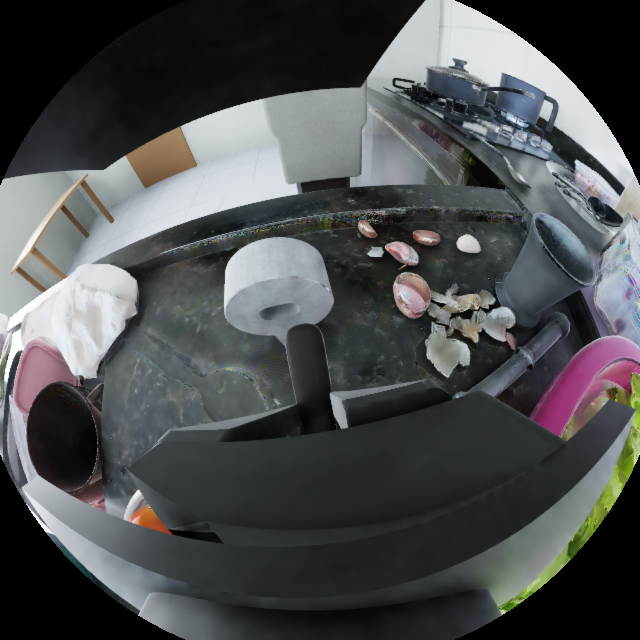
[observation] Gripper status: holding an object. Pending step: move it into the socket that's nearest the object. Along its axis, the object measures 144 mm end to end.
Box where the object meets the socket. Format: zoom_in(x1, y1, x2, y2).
zoom_in(200, 270, 390, 460)
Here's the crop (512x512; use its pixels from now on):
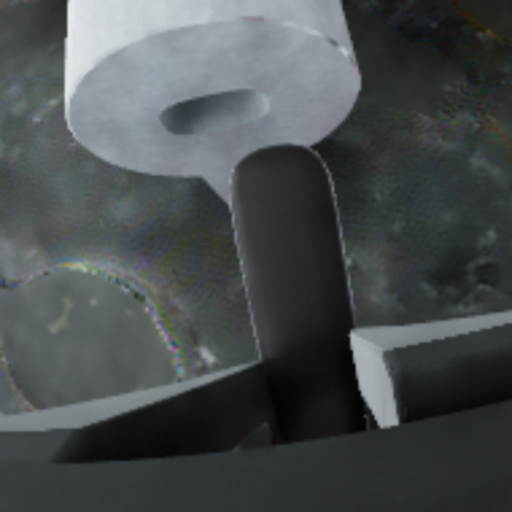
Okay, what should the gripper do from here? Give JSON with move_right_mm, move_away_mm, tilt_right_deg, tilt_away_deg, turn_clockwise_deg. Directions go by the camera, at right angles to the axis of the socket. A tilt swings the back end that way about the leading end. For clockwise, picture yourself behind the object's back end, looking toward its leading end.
{"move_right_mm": -10.0, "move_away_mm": 2.8, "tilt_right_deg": 0, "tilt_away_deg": -13, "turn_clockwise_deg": 0}
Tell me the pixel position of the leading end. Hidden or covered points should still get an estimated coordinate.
(273, 147)
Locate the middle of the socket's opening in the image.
(215, 113)
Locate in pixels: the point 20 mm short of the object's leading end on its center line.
(292, 254)
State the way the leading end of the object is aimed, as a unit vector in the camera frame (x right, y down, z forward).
[-0.18, -0.95, 0.24]
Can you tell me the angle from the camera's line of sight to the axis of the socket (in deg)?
60
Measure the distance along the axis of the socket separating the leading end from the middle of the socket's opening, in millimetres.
10.7
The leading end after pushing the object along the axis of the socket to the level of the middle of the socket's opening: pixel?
(265, 98)
